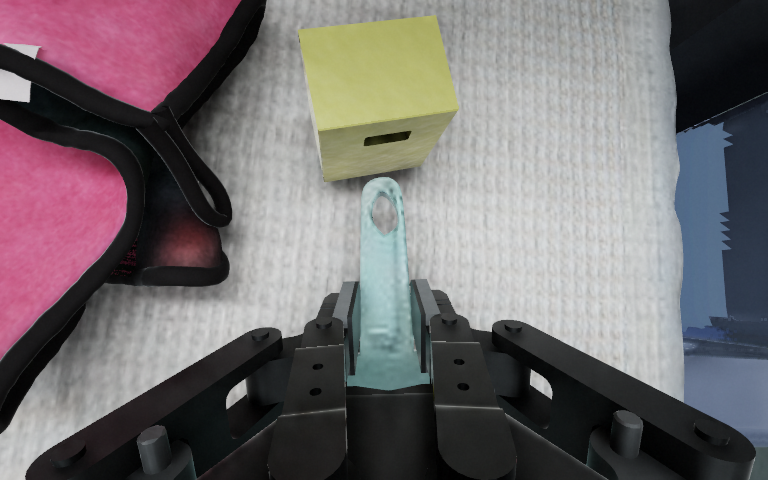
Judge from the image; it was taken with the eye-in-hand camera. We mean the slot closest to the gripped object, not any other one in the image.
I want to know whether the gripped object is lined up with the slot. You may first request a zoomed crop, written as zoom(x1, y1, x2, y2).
zoom(260, 100, 490, 330)
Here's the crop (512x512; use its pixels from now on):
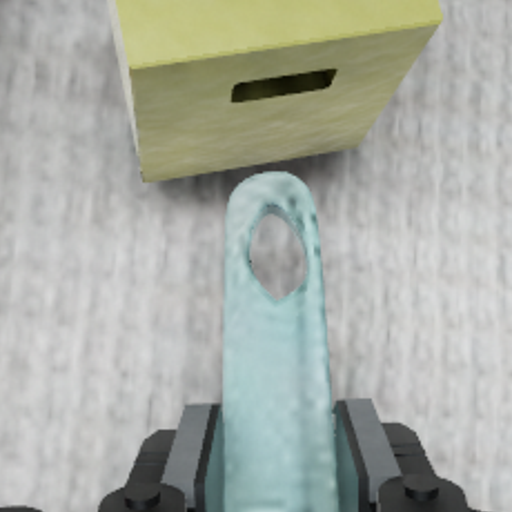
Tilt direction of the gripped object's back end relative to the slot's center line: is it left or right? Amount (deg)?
left, 10°
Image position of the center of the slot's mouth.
(283, 86)
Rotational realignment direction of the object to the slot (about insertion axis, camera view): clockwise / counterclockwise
clockwise
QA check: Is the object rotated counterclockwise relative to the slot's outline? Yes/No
Yes
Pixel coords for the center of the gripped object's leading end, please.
(271, 176)
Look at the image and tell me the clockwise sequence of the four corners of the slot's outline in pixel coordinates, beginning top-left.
(233, 83), (339, 67), (329, 88), (229, 104)
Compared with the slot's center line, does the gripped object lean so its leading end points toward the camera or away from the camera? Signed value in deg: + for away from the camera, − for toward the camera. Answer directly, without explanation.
+5
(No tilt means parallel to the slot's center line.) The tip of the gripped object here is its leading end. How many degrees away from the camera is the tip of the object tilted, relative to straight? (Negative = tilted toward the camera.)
5°
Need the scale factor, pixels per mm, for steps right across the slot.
5.1
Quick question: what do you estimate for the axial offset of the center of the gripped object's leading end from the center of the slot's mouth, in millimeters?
14 mm
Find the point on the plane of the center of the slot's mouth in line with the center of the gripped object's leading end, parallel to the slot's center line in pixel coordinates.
(257, 114)
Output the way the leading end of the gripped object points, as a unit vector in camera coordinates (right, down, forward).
[-0.04, -0.98, 0.18]
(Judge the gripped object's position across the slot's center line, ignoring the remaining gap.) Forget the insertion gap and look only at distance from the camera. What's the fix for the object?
Move it toward the camera.
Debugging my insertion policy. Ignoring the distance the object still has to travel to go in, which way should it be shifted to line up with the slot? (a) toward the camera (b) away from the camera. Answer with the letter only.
a
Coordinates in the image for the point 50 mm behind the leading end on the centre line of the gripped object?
(280, 418)
